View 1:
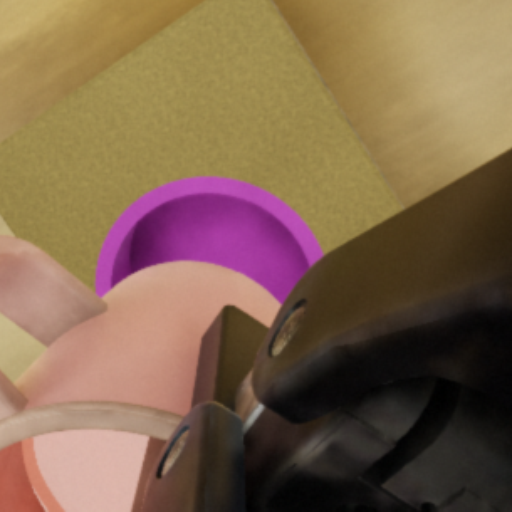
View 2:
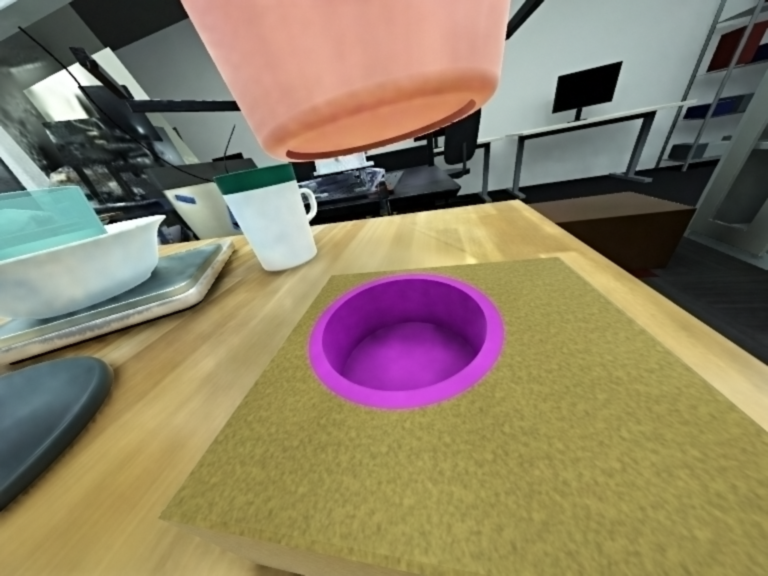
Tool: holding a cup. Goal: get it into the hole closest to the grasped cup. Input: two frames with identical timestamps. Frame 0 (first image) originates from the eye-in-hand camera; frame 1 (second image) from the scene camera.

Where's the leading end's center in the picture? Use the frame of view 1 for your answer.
(194, 359)
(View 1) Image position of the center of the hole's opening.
(210, 292)
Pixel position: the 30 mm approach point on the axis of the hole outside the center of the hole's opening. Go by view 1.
(197, 333)
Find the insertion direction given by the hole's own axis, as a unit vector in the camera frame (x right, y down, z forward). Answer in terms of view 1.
[0.15, -0.22, 0.96]
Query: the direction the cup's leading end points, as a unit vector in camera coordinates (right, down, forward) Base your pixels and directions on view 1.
[0.18, -0.31, 0.93]
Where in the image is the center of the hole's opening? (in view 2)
(400, 318)
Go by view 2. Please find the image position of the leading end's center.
(377, 136)
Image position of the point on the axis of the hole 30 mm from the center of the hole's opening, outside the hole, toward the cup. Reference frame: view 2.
(386, 240)
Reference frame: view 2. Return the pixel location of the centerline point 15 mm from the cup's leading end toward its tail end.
(359, 44)
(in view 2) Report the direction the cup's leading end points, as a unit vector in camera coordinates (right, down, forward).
[0.22, 0.88, 0.43]
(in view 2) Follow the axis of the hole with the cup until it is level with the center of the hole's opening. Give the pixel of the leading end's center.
(407, 327)
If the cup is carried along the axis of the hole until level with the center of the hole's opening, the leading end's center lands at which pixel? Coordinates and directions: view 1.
(218, 275)
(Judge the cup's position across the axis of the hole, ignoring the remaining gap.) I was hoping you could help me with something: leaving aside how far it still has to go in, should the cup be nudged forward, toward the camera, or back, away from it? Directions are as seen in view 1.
back
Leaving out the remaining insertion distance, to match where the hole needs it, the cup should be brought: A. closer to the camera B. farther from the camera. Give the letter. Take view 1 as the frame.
B
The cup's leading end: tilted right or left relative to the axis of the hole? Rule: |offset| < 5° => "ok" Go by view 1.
ok
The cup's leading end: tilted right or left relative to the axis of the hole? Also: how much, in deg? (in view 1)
0°
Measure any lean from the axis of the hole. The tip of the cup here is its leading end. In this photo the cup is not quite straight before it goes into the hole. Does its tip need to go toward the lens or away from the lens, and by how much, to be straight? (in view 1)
Away from the lens, 6°
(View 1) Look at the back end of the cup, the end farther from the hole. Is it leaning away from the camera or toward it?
Away
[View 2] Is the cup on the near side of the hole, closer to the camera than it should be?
Yes
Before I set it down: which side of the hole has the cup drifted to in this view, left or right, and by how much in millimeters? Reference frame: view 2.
Right, 2.0 millimeters
